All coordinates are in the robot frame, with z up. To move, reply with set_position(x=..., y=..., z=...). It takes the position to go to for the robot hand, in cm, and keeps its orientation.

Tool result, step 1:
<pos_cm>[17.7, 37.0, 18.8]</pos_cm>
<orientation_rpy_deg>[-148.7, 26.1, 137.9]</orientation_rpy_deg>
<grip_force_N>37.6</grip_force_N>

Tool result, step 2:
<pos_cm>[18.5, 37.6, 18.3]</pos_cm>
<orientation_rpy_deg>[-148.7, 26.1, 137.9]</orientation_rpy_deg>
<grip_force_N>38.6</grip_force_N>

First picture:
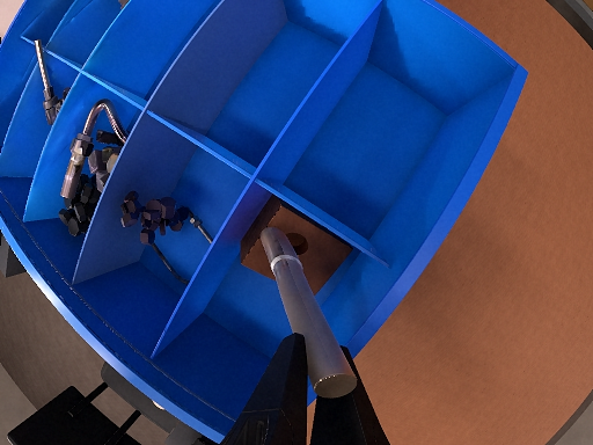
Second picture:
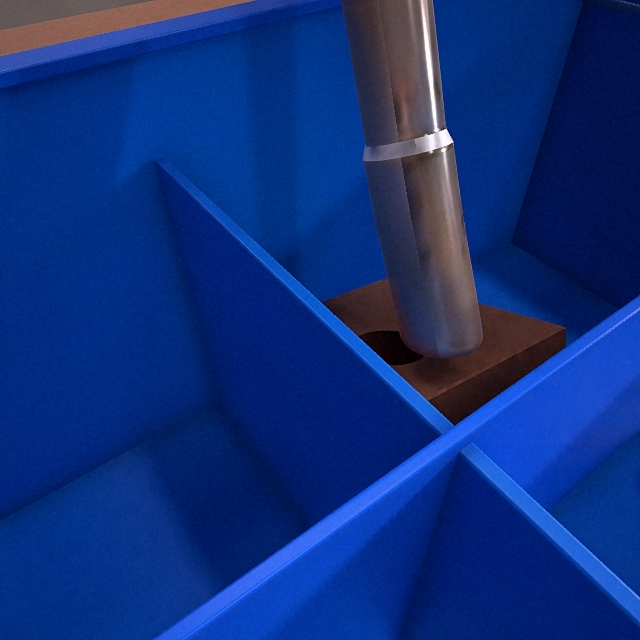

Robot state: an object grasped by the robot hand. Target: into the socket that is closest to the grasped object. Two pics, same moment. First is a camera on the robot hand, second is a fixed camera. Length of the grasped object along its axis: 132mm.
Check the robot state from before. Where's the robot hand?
[18.5, 37.6, 18.3]
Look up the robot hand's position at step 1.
[17.7, 37.0, 18.8]
